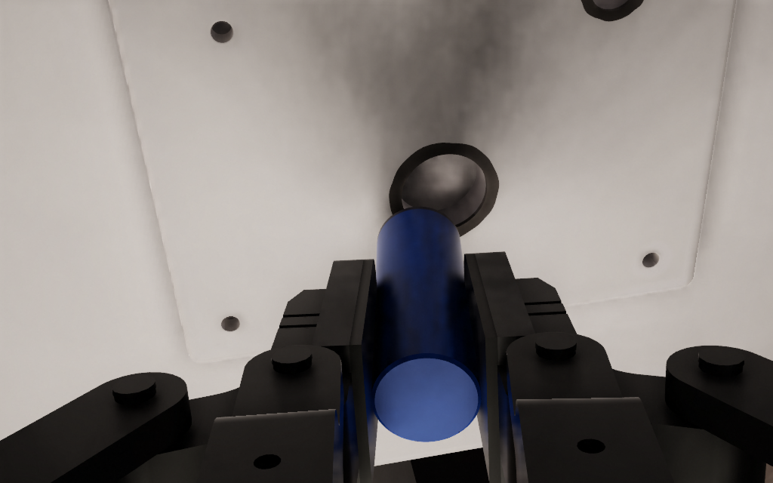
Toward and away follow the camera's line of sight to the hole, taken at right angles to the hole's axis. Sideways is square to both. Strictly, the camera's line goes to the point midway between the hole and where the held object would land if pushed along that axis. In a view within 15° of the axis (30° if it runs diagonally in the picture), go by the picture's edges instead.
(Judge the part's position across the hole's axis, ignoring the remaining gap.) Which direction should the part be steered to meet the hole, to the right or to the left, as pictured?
It should be steered to the right.
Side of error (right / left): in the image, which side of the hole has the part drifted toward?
Left
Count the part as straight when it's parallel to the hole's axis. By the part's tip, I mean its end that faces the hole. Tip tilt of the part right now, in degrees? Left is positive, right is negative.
-8°
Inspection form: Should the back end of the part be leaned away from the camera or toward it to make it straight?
The back end should be leaned 8° away from the camera.
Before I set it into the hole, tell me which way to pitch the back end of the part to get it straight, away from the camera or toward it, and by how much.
Away from the camera by 8°
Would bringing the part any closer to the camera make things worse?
No
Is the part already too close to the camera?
No
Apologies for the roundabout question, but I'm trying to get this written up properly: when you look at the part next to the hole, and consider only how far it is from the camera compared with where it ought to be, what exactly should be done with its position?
Move it closer to the camera
